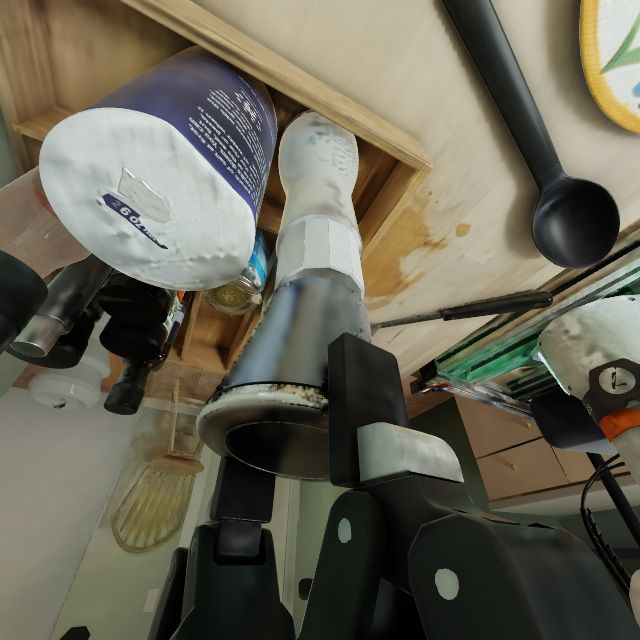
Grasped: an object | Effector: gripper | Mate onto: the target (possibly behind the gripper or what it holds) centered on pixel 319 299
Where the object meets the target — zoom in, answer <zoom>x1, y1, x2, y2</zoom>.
<zoom>140, 230, 430, 520</zoom>
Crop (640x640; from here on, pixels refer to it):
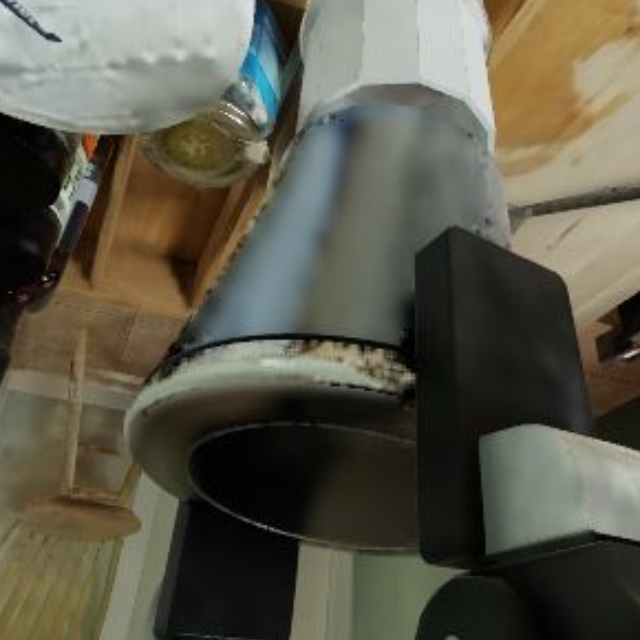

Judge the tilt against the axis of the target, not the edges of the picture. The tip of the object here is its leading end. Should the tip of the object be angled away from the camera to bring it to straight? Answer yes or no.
no

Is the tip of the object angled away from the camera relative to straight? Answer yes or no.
yes

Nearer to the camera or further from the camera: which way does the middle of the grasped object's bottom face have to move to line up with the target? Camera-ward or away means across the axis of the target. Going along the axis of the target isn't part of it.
nearer

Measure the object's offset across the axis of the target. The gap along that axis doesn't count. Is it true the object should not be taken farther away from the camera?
Yes

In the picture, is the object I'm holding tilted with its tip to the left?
No

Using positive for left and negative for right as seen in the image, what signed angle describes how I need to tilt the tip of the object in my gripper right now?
7°

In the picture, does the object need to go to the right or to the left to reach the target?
It needs to go to the right.

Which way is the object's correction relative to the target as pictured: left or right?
Right
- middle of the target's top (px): [396, 154]
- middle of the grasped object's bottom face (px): [391, 193]
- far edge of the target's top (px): [396, 216]
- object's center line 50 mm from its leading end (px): [354, 418]
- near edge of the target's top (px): [396, 75]
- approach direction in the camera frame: [-0.01, -0.77, 0.64]
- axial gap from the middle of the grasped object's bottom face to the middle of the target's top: 5.3 mm
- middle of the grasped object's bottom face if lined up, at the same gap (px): [396, 173]
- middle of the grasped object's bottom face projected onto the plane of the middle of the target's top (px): [391, 175]
